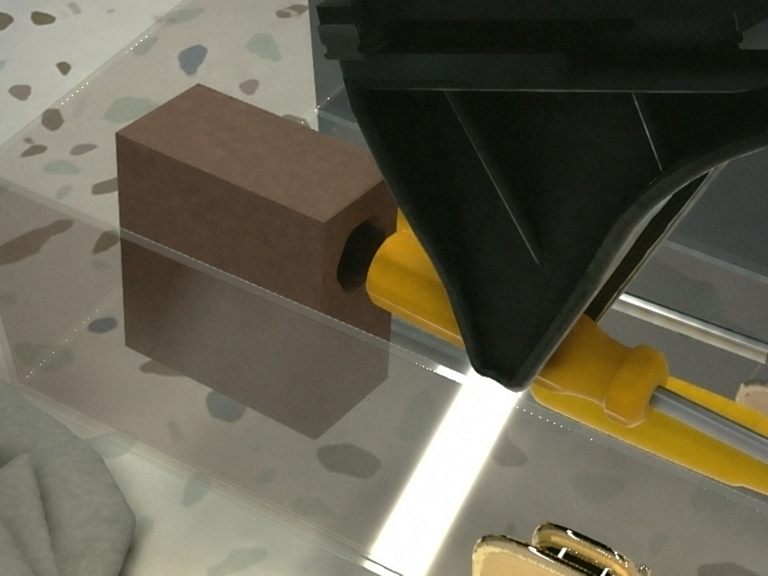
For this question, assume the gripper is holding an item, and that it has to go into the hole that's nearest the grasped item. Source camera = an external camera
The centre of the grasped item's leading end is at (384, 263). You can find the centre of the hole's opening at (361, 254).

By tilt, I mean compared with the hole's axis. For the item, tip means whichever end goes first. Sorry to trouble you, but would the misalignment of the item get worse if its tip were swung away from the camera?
No
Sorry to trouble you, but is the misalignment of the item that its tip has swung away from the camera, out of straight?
No
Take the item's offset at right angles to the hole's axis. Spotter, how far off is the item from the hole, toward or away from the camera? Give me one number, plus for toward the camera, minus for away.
+3.7 mm
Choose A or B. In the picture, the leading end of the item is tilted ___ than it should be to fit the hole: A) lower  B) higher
B
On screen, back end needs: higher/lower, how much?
Higher, 2°
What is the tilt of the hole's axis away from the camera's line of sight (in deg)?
63
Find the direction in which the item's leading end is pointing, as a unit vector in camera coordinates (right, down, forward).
[-0.82, -0.40, 0.41]
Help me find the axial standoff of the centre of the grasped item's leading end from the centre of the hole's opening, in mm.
8.2
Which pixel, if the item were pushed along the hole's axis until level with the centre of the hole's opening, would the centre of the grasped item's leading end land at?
(354, 250)
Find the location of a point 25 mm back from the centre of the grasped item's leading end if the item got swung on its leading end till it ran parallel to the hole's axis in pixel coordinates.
(480, 305)
